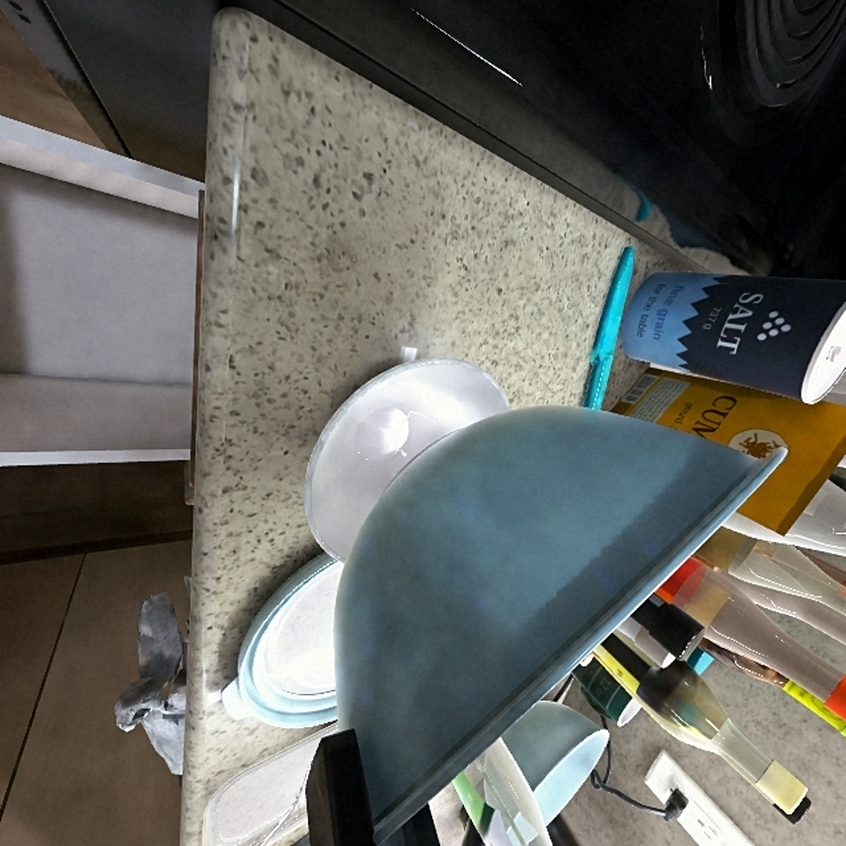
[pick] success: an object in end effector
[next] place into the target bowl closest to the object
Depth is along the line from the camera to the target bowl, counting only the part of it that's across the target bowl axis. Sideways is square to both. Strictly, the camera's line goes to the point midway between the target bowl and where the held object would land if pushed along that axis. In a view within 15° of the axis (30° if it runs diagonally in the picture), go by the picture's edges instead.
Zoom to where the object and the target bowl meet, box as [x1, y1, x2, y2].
[170, 240, 640, 710]
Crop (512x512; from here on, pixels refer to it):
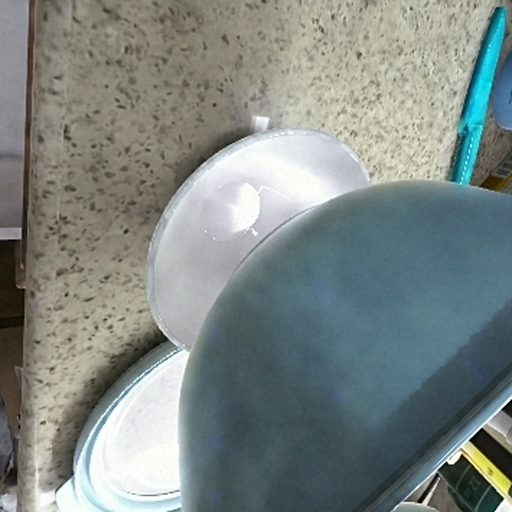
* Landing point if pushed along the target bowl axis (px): x=272, y=248
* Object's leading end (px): x=296, y=270
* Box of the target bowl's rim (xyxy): [154, 137, 367, 356]
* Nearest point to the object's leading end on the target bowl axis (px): x=299, y=277
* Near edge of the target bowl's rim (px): x=196, y=181
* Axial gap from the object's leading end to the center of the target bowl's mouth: 22 mm
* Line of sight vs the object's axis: 65°
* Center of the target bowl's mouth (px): x=275, y=255
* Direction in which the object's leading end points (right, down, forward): [-0.57, -0.60, 0.57]
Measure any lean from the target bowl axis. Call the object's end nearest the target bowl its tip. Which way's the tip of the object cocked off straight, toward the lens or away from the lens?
Toward
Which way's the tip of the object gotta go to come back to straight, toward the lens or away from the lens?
Away
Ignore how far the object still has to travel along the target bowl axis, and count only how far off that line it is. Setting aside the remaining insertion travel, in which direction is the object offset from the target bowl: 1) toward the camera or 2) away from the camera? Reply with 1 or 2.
1
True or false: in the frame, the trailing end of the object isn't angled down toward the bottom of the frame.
False
